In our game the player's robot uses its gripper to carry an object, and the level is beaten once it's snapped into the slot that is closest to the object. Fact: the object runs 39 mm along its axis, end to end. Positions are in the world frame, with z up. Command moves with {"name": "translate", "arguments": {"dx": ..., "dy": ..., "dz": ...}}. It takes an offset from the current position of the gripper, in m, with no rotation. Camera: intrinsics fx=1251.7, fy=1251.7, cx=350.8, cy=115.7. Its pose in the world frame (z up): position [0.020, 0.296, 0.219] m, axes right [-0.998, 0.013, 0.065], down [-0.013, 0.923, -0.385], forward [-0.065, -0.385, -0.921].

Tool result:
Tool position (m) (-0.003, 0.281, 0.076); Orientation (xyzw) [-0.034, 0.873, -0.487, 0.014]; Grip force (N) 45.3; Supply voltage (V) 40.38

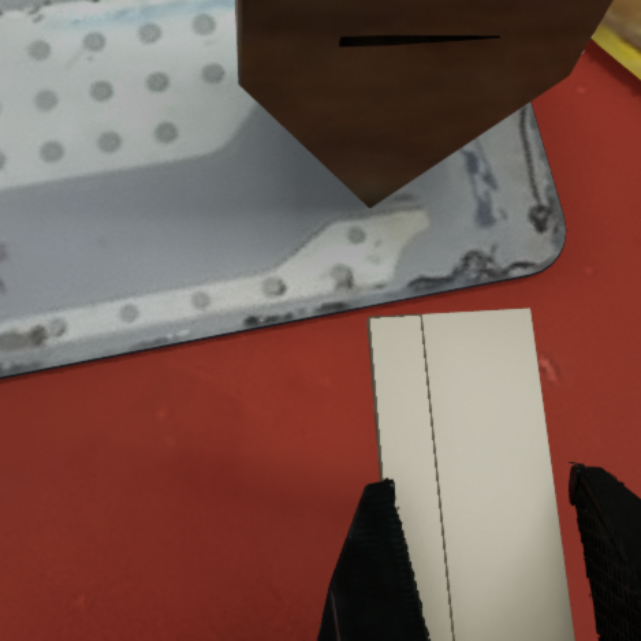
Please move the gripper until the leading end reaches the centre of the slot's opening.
{"name": "translate", "arguments": {"dx": 0.002, "dy": -0.037, "dz": -0.002}}
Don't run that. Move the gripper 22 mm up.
{"name": "translate", "arguments": {"dx": 0.000, "dy": 0.000, "dz": 0.022}}
